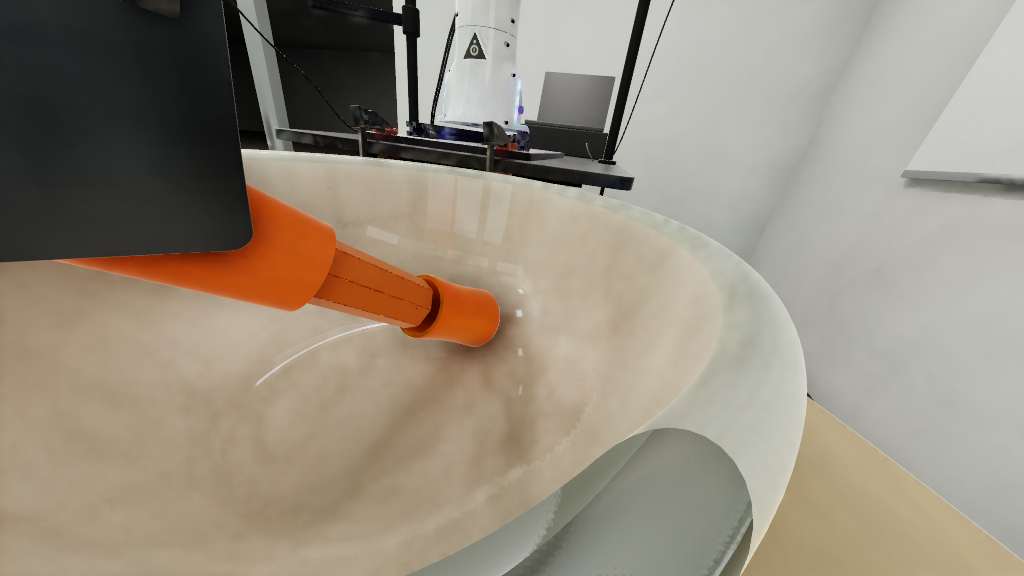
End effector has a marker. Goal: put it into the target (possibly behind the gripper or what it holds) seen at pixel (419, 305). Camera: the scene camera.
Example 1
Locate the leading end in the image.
[413, 303]

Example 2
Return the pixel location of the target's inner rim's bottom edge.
[412, 333]

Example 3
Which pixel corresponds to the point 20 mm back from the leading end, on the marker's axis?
[341, 277]

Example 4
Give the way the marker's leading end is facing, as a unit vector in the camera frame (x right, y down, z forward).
[0.48, 0.31, 0.82]

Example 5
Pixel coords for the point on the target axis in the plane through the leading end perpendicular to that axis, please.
[413, 304]

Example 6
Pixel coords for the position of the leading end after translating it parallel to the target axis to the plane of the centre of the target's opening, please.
[419, 304]

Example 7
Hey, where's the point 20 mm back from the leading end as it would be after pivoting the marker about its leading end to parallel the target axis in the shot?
[340, 287]

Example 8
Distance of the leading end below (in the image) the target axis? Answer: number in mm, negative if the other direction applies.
-0.2

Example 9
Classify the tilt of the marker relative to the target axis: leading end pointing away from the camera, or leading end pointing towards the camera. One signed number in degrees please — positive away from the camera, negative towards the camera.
-2

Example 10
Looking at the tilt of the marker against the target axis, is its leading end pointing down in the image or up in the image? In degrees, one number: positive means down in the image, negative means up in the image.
6

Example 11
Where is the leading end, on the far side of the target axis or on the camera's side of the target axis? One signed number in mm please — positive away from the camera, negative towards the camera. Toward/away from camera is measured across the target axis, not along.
0.0
